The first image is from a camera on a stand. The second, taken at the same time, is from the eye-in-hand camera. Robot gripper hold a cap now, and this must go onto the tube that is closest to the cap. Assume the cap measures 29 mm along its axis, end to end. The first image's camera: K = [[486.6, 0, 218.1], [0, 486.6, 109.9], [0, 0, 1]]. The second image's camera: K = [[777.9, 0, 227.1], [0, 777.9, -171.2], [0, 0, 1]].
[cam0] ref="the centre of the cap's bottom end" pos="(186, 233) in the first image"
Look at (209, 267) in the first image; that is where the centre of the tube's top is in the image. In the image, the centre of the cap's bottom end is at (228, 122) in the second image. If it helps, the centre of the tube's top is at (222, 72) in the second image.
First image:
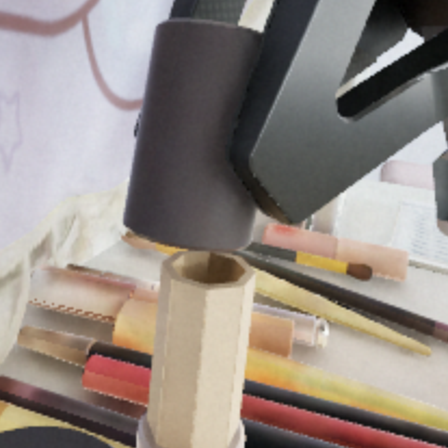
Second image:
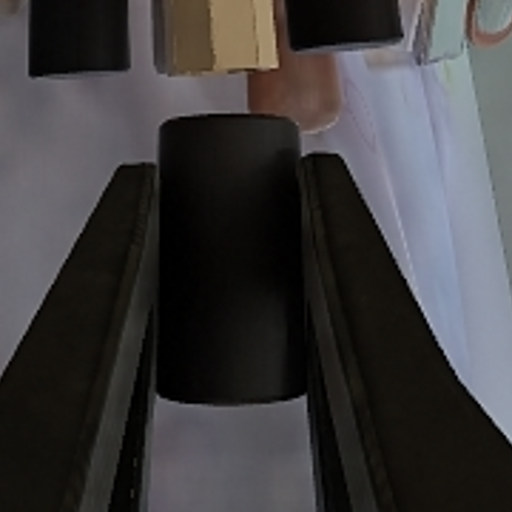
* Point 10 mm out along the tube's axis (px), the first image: (216, 203)
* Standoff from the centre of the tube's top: 6.1 mm
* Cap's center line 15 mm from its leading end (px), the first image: (204, 130)
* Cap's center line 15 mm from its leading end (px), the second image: (230, 251)
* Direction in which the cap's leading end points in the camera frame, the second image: [-0.01, -0.89, 0.46]

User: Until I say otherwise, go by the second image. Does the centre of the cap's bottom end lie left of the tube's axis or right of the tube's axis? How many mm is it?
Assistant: 0.3 mm right
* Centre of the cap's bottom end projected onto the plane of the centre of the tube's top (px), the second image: (225, 74)

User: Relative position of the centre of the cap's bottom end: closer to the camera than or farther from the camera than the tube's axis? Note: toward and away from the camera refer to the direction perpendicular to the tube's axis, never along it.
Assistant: Farther

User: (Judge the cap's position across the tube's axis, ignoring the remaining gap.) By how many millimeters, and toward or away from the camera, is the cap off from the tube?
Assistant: 5.1 mm away from the camera.
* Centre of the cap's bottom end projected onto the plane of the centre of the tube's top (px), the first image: (182, 274)

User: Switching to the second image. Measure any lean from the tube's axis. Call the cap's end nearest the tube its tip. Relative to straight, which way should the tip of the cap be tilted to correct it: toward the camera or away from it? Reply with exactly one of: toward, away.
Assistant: toward

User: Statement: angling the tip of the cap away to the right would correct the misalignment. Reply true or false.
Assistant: false

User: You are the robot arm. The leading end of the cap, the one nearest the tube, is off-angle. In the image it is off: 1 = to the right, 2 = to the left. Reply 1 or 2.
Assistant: 1

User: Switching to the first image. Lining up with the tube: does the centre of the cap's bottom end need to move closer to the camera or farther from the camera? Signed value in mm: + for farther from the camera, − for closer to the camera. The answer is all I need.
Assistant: 3.4

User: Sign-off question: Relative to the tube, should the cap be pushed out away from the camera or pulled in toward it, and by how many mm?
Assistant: Out away from the camera, 3.4 mm

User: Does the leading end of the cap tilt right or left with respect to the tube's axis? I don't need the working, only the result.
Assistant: Left
